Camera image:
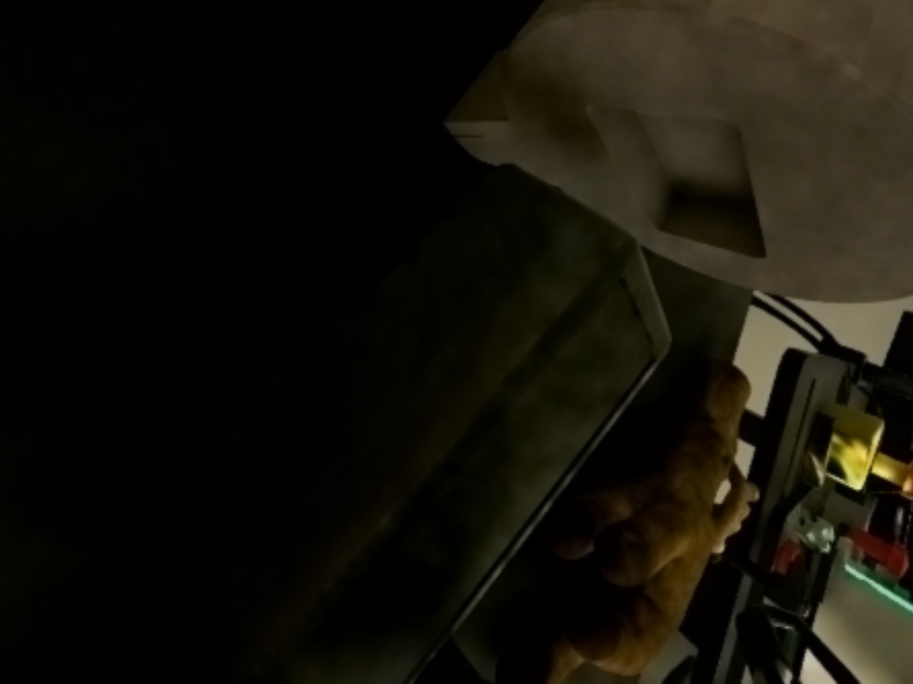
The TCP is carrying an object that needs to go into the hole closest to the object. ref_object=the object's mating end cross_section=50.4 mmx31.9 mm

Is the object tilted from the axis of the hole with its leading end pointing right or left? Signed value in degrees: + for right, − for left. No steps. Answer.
11
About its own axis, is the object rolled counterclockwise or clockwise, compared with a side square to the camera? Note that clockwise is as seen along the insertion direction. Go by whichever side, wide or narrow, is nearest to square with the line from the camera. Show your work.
Across its leading end, its midline runs from [552, 224] to [664, 296]
Square to the camera, that would run from [546, 208] to [661, 307]
So it's rolled about 30° counterclockwise
Answer: Counterclockwise
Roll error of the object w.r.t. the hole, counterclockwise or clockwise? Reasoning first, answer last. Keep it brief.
Across its leading end, its midline runs from [552, 224] to [664, 296]
Matched to the hole, that would run from [554, 228] to [662, 292]
So it's rolled about 6° clockwise
Answer: Clockwise
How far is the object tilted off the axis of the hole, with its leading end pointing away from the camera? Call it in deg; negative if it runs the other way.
-1
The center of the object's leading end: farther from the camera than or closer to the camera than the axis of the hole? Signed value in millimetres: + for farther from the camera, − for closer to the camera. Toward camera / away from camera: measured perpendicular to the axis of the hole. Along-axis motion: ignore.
-3.0
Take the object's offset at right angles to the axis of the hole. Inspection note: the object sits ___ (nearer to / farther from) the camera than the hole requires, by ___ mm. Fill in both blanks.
Nearer to, 3.0 mm
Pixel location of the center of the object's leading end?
[602, 256]
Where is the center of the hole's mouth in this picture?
[684, 189]
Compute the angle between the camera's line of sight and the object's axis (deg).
76
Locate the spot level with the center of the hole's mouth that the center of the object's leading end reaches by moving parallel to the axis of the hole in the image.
[651, 166]
